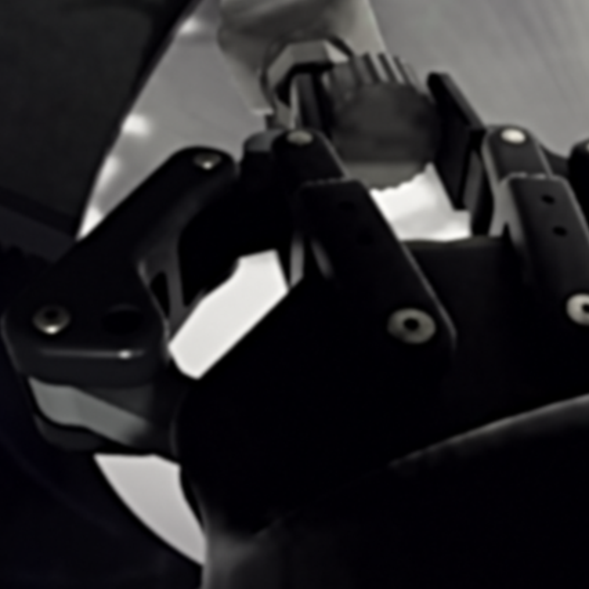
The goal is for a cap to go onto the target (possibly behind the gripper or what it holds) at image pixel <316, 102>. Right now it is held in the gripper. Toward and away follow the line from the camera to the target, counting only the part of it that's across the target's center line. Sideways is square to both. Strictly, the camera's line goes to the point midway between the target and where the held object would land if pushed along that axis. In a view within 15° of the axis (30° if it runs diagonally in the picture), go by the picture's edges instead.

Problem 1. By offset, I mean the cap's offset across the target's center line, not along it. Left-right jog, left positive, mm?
13.8 mm
